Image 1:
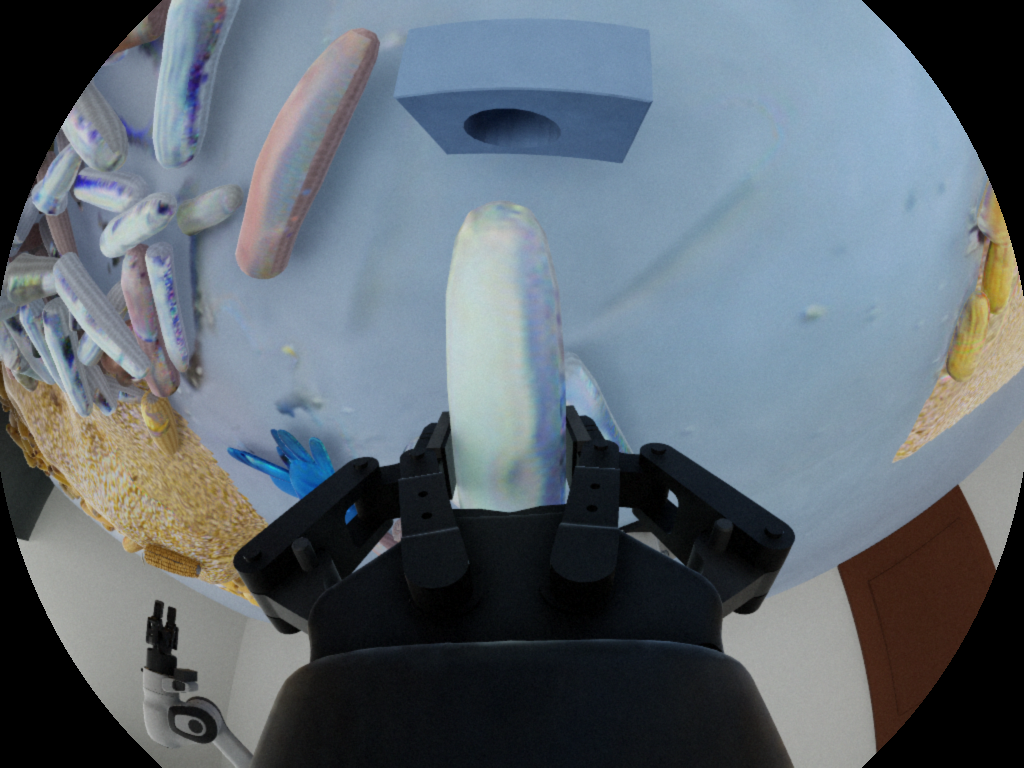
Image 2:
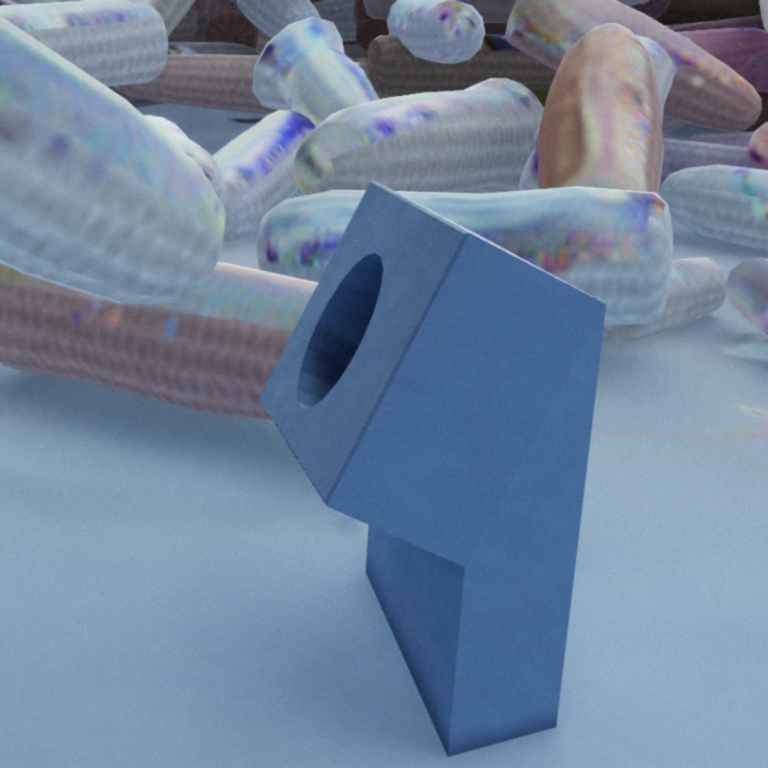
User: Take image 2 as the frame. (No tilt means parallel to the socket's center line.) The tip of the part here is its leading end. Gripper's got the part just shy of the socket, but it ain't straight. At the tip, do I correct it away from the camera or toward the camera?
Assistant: Toward
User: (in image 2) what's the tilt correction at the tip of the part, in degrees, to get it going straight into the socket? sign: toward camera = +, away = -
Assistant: +9°
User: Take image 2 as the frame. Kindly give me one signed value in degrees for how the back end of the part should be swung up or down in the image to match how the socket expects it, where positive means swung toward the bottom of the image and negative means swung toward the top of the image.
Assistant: +4°
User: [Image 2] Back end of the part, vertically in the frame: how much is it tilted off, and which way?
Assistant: 4°, up
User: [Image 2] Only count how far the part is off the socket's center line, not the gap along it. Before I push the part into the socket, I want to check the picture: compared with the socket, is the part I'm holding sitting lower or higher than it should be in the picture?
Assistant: higher
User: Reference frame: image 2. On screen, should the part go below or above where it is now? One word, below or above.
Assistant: below
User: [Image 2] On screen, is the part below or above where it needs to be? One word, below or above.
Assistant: above
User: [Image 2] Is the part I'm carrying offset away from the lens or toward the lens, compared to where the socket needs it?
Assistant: It's offset away from the lens.
